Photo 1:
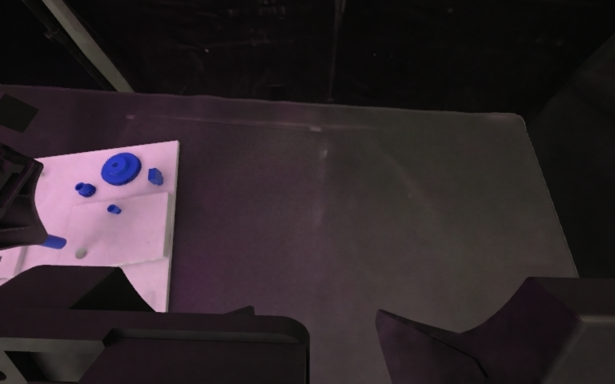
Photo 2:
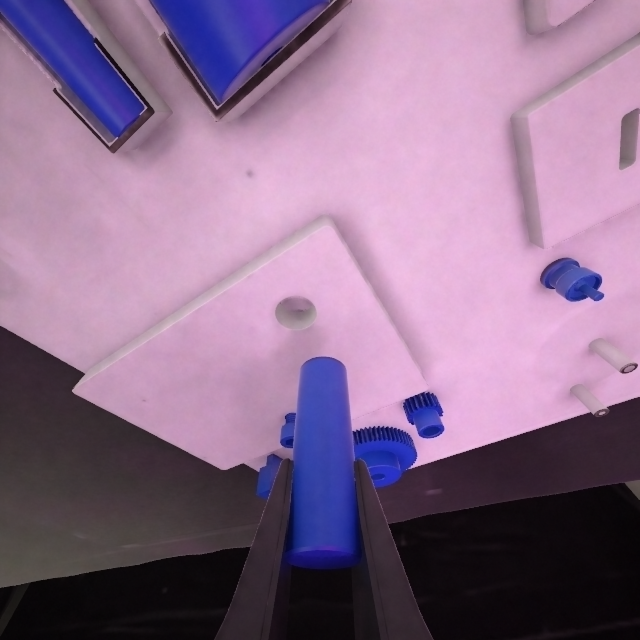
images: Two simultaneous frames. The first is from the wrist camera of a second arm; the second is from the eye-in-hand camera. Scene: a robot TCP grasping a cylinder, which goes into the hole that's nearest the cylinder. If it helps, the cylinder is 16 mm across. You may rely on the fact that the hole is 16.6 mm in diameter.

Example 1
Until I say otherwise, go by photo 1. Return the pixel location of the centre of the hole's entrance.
(81, 252)
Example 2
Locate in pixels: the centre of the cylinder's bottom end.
(60, 243)
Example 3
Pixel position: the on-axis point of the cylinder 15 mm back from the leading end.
(50, 241)
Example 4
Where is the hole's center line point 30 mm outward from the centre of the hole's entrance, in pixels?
(62, 248)
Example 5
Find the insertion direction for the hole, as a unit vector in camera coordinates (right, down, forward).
[0.01, 0.41, 0.91]
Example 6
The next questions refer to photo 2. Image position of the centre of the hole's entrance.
(296, 314)
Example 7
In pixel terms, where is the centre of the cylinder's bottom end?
(323, 371)
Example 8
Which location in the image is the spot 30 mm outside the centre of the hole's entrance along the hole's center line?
(293, 367)
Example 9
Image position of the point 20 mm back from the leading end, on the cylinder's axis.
(323, 425)
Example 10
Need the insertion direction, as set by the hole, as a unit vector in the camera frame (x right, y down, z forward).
[-0.05, -0.60, 0.80]
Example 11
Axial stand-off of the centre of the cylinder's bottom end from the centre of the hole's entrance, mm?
28.7 mm
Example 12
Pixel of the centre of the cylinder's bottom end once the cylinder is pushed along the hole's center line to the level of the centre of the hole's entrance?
(319, 321)
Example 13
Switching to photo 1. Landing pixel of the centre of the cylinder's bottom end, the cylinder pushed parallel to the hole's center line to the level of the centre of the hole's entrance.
(78, 247)
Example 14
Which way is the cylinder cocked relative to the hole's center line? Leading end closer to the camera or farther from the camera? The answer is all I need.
farther
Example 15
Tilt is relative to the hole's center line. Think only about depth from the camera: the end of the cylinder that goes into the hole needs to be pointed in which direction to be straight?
Toward the camera
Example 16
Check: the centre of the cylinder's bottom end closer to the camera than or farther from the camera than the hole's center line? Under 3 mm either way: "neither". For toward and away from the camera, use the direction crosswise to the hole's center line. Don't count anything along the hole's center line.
farther
